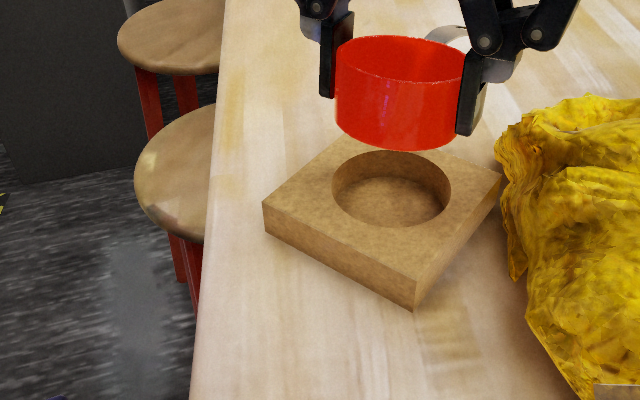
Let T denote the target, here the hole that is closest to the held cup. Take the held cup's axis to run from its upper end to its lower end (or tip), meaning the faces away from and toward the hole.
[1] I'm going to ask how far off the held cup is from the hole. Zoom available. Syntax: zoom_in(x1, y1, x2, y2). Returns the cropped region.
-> zoom_in(220, 10, 540, 330)
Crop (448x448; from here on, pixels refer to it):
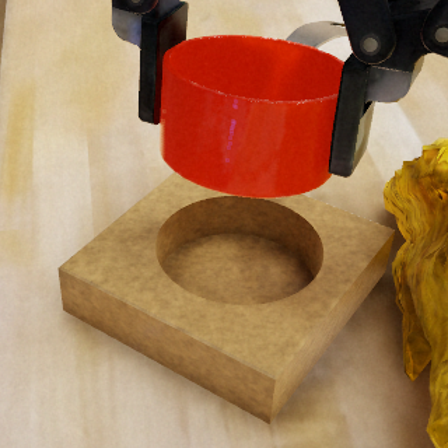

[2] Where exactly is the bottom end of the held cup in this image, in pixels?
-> (245, 158)

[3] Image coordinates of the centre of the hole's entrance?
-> (238, 246)

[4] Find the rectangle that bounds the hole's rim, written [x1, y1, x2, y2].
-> [155, 196, 323, 304]

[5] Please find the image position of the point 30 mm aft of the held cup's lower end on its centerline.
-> (258, 74)

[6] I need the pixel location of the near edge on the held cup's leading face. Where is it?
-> (243, 199)

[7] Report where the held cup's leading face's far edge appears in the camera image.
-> (247, 123)

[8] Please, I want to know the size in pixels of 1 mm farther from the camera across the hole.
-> 1.7

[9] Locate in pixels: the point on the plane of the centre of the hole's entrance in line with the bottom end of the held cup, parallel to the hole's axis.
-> (239, 239)

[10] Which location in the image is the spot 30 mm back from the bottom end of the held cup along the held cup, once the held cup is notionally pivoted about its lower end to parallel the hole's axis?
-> (251, 80)

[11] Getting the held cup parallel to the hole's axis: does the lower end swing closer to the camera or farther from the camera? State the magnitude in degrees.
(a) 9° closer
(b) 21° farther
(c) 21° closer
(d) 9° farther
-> d

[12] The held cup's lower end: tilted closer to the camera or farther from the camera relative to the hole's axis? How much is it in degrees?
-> Closer, 9°

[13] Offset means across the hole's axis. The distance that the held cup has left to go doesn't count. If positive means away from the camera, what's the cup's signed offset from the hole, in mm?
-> +4.0 mm

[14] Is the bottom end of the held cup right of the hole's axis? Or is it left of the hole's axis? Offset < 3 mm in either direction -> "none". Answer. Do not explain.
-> none

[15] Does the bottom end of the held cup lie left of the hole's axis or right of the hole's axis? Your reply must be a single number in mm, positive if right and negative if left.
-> 0.0

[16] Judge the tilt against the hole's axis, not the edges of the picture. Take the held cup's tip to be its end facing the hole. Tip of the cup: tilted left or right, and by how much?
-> Left by 4°

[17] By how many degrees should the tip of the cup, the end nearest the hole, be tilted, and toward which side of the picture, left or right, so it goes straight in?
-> 4° to the right
